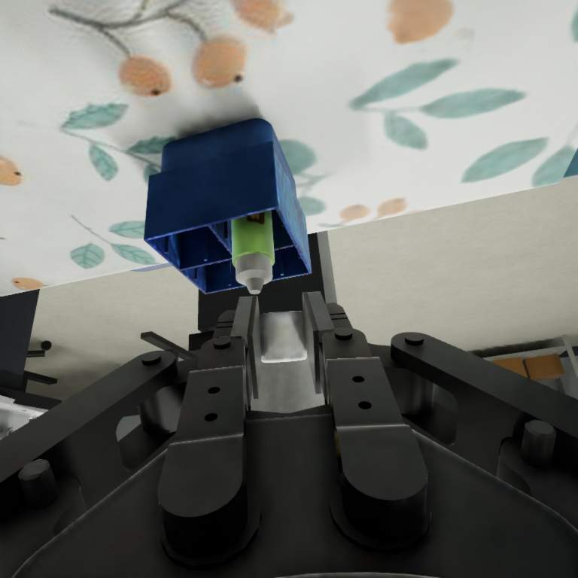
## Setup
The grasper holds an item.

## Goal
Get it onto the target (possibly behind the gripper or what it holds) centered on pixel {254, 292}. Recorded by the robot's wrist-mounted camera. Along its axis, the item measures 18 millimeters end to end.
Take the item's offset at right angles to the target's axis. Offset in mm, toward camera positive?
2.4 mm
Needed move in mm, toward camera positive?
-2.4 mm
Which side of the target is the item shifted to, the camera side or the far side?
The camera side, 2.4 mm.
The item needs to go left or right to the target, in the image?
Left
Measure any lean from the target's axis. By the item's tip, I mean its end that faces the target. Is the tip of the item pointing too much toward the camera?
Yes
